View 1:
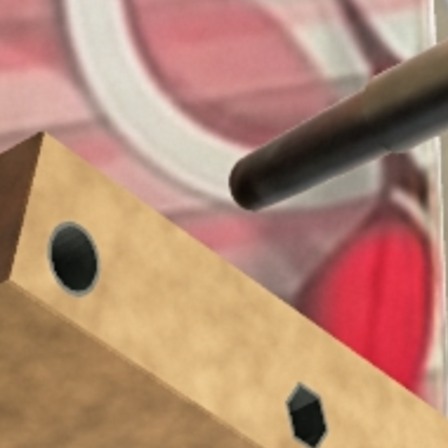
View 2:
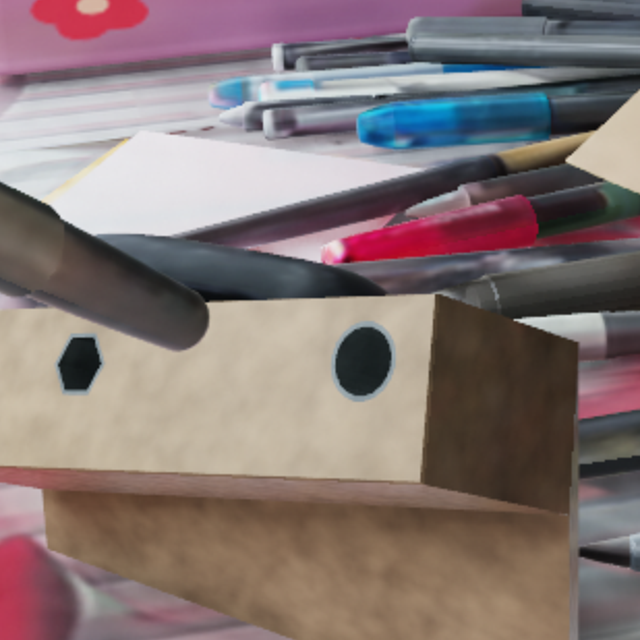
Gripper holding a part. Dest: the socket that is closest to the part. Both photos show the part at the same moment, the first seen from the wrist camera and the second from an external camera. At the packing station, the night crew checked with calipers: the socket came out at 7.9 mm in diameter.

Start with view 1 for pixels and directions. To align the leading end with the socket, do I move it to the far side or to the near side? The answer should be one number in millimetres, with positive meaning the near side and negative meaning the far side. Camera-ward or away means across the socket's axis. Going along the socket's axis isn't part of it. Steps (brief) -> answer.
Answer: View 1: leading end at (243, 187), socket at (74, 258)
View 2: leading end at (190, 324), socket at (363, 361)
Let g be the gap along the axis, d the offset away from view 1's camera, and s the offset downward in view 1
s ≈ 1.9 mm
In view 1 it looks 21.4 mm out along the axis: 0.75 g + 0.66 d = 21.4
In view 2 it looks 1.2 mm across the axis (down is positive): 0.85 d - 0.52 s = 1.2
Solving: g = 26.3 mm, d = 2.6 mm
Answer: 2.6
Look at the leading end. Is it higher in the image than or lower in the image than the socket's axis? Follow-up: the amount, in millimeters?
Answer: 1.9 mm lower
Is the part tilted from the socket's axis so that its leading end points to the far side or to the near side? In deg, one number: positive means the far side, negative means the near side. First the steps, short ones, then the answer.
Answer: If it were straight, the part would be seen about 53° from end-on
It's seen about 47° from end-on
Its tail end leans 53 - 47 = 6° to the near side, so its leading end points to the far side
Answer: 6
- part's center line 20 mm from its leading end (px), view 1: (356, 131)
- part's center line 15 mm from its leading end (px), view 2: (99, 282)
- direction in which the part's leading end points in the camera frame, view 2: [0.53, 0.38, 0.76]
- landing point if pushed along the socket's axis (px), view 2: (340, 365)
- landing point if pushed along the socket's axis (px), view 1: (92, 266)
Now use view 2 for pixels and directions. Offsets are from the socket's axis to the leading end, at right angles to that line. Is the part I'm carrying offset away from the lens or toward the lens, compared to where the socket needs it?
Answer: It's offset away from the lens.
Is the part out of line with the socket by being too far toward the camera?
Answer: No
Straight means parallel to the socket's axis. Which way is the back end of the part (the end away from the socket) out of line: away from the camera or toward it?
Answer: Toward it
